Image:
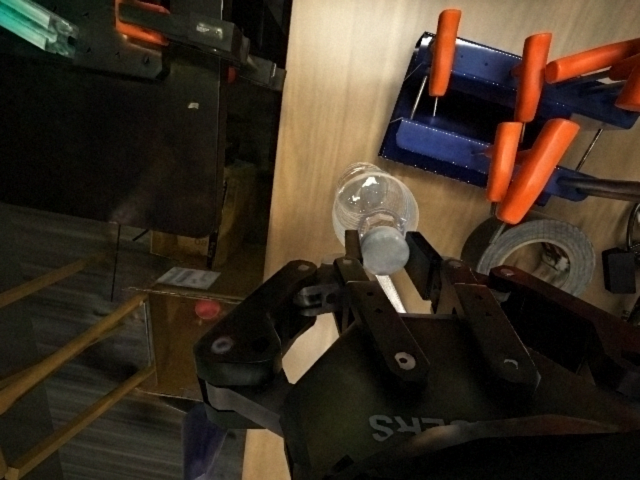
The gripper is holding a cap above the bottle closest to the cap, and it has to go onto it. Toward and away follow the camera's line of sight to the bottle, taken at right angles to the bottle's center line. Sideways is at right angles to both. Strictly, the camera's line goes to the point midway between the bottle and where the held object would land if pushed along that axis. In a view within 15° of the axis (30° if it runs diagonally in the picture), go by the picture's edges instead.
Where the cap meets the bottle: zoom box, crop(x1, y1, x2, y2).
crop(330, 190, 430, 290)
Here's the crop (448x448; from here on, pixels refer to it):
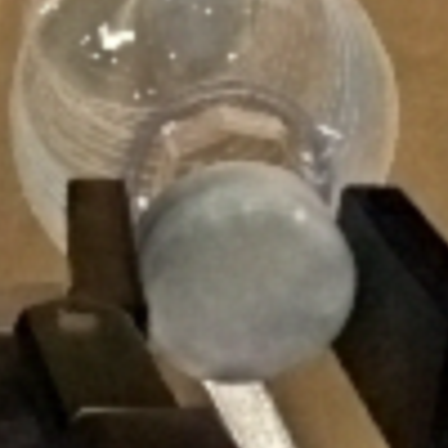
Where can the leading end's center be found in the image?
[230, 254]
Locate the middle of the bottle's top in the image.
[235, 197]
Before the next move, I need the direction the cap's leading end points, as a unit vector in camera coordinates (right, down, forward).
[0.02, -0.50, 0.87]
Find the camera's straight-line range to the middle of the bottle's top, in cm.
17.9 cm
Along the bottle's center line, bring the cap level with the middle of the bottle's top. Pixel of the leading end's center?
[220, 223]
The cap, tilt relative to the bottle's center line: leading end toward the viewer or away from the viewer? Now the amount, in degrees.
11.5 degrees toward
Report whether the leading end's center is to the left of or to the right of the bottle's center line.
Left
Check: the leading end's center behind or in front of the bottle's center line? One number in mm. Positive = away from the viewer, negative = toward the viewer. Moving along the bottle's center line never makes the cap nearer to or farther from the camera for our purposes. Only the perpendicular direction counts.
+2.7
